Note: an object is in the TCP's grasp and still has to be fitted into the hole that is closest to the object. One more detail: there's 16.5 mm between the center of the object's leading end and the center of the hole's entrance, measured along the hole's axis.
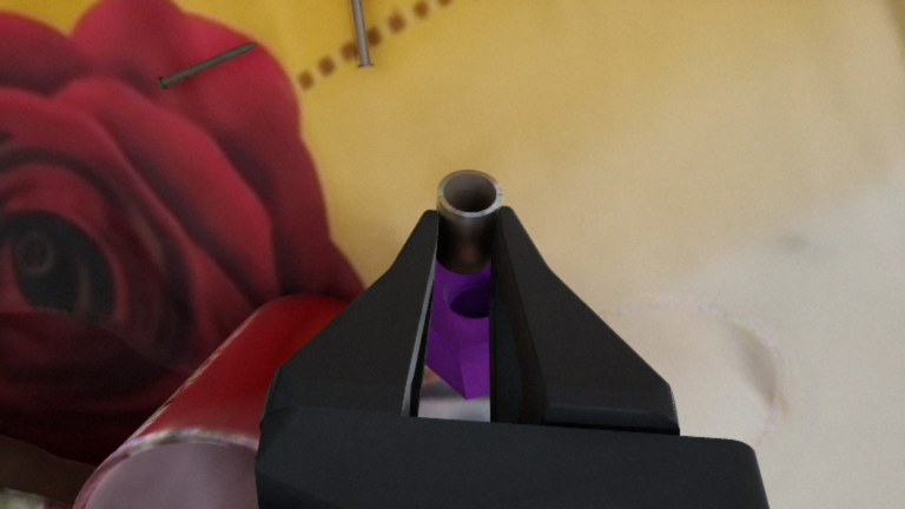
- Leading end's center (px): [464, 250]
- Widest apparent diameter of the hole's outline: 69 px
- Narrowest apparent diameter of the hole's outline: 55 px
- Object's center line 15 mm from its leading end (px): [468, 208]
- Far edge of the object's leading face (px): [461, 227]
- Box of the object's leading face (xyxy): [434, 228, 495, 274]
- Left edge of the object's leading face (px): [434, 251]
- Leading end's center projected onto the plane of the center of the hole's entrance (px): [470, 290]

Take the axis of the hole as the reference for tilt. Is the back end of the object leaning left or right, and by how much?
Right, 9°

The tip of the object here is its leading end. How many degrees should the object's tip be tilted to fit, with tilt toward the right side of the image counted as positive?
9°
